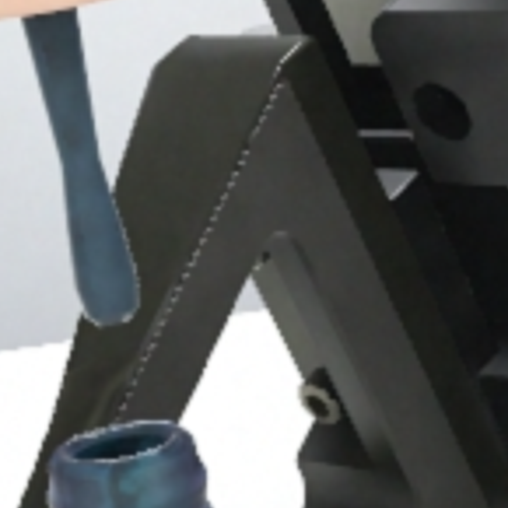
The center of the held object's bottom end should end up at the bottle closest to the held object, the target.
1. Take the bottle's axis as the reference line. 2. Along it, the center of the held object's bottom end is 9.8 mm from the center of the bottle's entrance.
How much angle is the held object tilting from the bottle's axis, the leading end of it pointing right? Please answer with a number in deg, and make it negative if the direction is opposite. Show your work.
Leading end at (114, 322)
20 mm back along its center line: (60, 66)
If it were straight, that would be at (65, 66)
The difference has a component of 5.5 px left
At about 13.64 px/mm, that's 5.5 / 13.64 = 0.4 mm
Its upper end leans asin(0.4 / 20) = 1° that way, so its leading end points right
Answer: 1
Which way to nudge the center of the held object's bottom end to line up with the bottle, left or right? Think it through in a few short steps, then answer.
Leading end at (114, 322), bottle at (119, 442)
Gap along the axis ≈ 9.8 mm
Pushed straight in, it lands at (137, 443)
Its miss has a component of 17.9 px right
Scale that way ≈ 13.09 px/mm
Offset = 17.9 / 13.09 = 1.4 mm
Answer: Left
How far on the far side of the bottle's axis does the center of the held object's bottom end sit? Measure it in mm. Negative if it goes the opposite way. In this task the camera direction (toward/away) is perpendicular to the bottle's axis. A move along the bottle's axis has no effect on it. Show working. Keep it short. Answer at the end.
Leading end at (114, 322), bottle at (119, 442)
Gap along the axis ≈ 9.8 mm
Pushed straight in, it lands at (137, 443)
Its miss has a component of 3.9 px to the near side
Scale that way ≈ 3.58 px/mm
Offset = 3.9 / 3.58 = 1.1 mm
Answer: -1.1
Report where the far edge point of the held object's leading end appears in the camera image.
(113, 316)
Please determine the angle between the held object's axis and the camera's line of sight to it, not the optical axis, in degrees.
77
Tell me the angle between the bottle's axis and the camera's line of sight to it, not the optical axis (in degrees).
74
